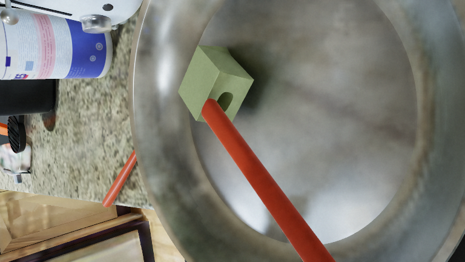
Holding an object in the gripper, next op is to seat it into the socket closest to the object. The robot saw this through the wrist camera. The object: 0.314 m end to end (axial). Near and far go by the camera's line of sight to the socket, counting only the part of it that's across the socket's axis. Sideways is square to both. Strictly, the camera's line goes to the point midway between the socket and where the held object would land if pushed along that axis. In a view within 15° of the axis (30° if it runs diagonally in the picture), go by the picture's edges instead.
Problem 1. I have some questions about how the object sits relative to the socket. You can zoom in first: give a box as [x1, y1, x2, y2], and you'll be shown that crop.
[150, 40, 270, 160]
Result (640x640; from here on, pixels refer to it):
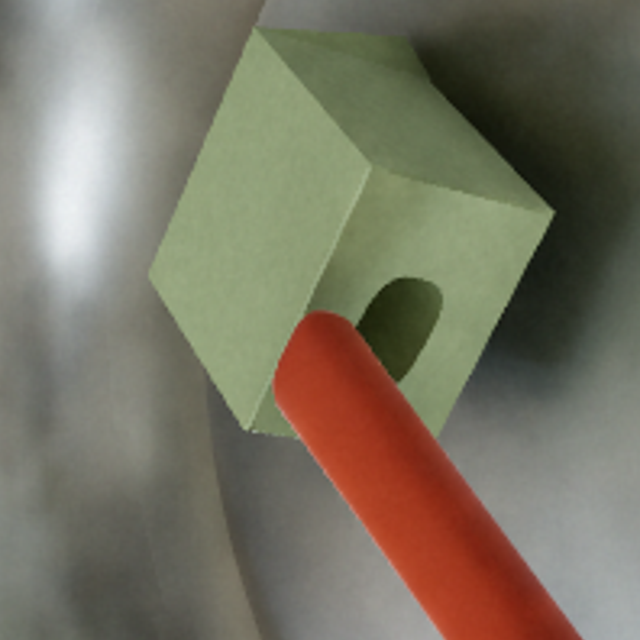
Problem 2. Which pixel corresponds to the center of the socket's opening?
(390, 336)
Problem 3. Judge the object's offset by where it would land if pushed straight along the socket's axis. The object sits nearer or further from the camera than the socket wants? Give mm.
Nearer, 13.9 mm.
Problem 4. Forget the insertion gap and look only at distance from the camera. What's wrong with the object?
Too close to the camera.
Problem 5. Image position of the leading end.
(299, 344)
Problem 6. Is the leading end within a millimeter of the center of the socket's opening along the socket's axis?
No
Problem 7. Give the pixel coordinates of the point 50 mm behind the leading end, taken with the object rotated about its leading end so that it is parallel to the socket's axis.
(445, 554)
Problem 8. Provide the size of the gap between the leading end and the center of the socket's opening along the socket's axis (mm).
5.2 mm
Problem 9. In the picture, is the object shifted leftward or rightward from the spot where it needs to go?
It's shifted leftward.
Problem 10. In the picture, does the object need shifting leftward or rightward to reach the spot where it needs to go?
It needs shifting rightward.
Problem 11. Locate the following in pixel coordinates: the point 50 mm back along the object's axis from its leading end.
(445, 547)
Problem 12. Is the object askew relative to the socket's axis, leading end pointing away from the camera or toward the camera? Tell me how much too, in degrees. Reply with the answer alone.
Away, 1.2°
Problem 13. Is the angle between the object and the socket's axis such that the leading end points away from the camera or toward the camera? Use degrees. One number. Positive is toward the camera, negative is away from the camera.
-1.2
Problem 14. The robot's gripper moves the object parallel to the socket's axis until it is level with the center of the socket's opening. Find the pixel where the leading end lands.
(286, 325)
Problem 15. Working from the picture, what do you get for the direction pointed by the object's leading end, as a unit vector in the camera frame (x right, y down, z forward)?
[-0.42, -0.57, 0.71]
